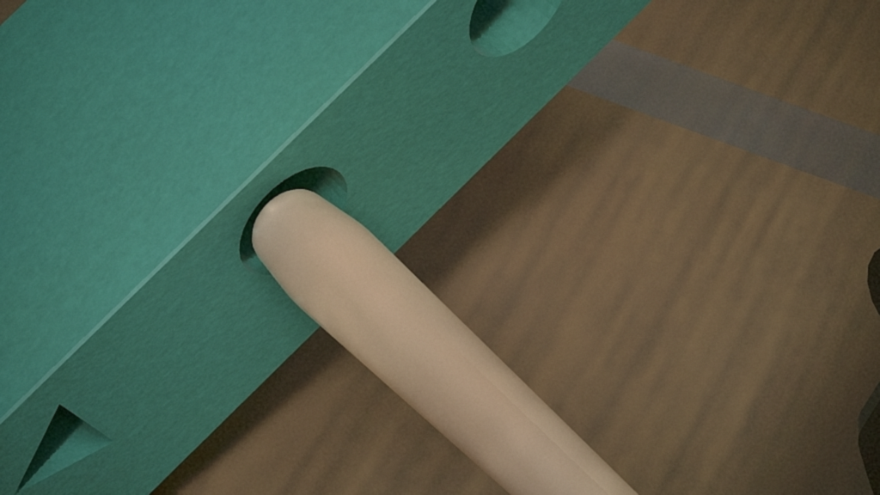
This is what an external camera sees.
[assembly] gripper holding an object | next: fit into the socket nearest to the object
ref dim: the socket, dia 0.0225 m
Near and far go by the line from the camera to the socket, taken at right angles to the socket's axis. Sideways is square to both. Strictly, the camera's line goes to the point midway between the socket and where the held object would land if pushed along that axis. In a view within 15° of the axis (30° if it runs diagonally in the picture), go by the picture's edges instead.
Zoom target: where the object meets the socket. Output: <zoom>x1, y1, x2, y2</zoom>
<zoom>30, 35, 490, 495</zoom>
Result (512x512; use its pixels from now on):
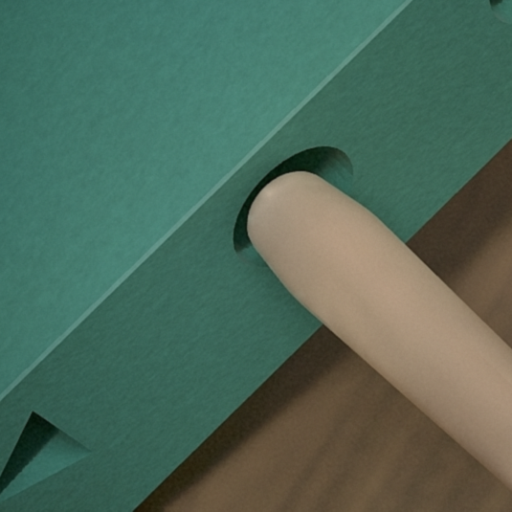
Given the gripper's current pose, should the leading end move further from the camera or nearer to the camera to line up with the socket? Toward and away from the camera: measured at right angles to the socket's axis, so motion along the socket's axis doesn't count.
further
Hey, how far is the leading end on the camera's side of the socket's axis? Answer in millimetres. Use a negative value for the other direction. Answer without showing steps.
7.0
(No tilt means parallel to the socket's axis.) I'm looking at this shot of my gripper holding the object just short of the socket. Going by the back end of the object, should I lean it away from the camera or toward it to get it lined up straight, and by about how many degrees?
Away from the camera, 3°
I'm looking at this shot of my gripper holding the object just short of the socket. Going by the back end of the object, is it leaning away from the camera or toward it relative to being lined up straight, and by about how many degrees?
Toward the camera, 3°
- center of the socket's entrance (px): (294, 207)
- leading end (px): (277, 202)
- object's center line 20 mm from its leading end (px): (358, 279)
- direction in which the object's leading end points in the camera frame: [-0.63, -0.56, 0.54]
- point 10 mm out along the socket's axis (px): (333, 246)
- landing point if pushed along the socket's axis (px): (269, 195)
